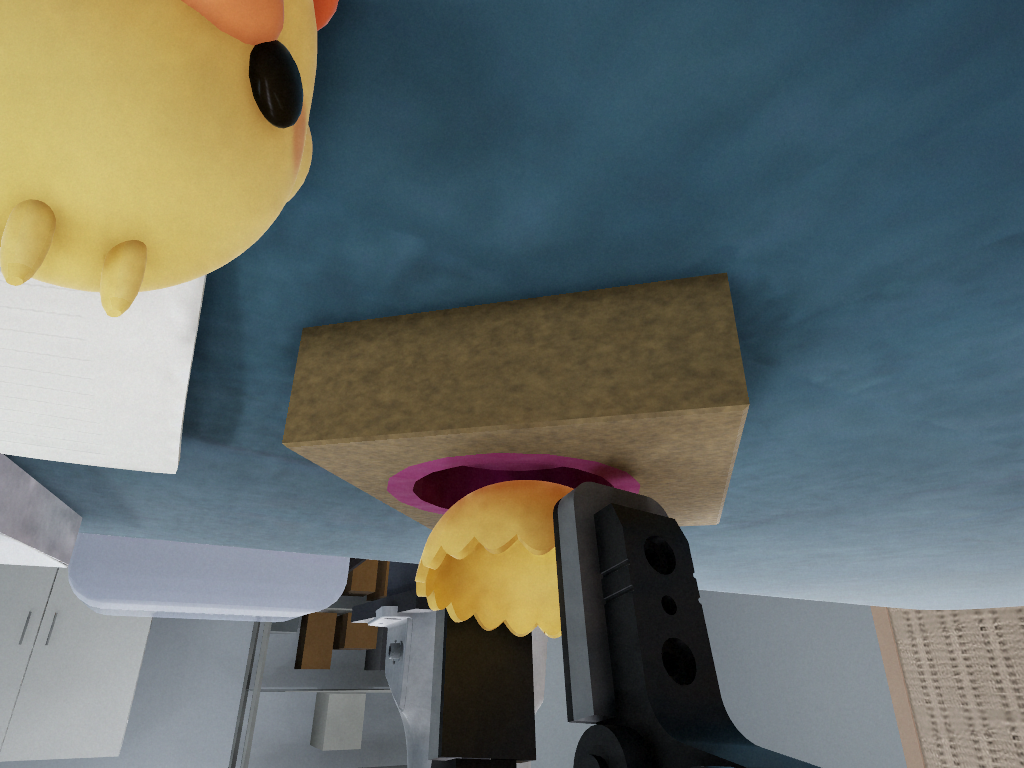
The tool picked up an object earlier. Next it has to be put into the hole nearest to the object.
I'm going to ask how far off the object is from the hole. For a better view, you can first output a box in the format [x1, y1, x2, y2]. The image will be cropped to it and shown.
[330, 310, 750, 730]
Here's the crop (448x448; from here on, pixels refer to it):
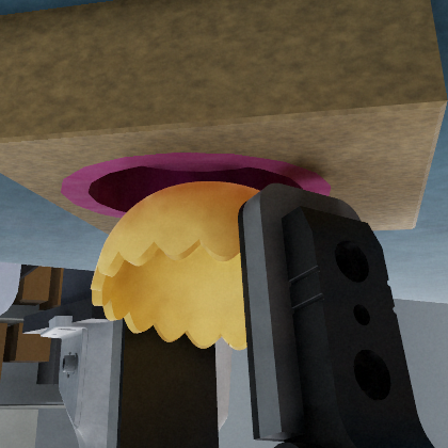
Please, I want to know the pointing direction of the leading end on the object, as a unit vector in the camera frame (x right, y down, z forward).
[0.08, -0.76, 0.65]
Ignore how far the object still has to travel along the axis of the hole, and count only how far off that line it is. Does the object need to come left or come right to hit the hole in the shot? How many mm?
Left, 4.6 mm
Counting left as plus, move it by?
4.6 mm
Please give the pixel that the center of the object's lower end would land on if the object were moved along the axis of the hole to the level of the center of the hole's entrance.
[217, 195]
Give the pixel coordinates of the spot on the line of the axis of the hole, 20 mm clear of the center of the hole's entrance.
[194, 293]
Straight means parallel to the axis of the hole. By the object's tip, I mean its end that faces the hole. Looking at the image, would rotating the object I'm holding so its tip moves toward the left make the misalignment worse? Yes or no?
No
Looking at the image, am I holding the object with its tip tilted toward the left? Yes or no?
No
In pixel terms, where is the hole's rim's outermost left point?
[89, 195]
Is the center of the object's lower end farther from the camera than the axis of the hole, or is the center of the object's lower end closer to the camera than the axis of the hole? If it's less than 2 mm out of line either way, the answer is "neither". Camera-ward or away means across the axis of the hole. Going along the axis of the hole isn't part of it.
neither
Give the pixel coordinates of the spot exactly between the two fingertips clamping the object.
[223, 276]
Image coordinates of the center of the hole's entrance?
[195, 195]
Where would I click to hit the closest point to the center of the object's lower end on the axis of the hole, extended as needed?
[195, 212]
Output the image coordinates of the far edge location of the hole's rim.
[197, 220]
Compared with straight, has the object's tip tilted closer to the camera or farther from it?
Farther from the camera.
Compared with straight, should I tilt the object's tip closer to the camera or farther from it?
Closer to the camera.
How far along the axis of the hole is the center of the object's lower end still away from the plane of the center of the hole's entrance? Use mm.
3.7 mm
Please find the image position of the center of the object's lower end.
[217, 212]
